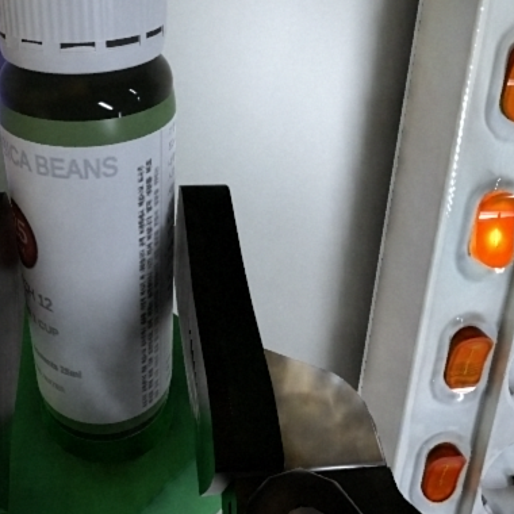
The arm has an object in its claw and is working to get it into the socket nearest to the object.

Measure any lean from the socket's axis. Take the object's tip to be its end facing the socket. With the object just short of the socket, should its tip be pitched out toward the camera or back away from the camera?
Back away from the camera
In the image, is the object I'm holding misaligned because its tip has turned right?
Yes
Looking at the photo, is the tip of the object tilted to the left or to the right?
To the right.
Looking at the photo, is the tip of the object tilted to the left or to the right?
To the right.
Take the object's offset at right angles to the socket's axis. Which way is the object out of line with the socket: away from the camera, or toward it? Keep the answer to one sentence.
It is out of line toward the camera.
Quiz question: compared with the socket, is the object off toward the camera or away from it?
Toward it
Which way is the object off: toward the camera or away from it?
Toward the camera, 2 mm.
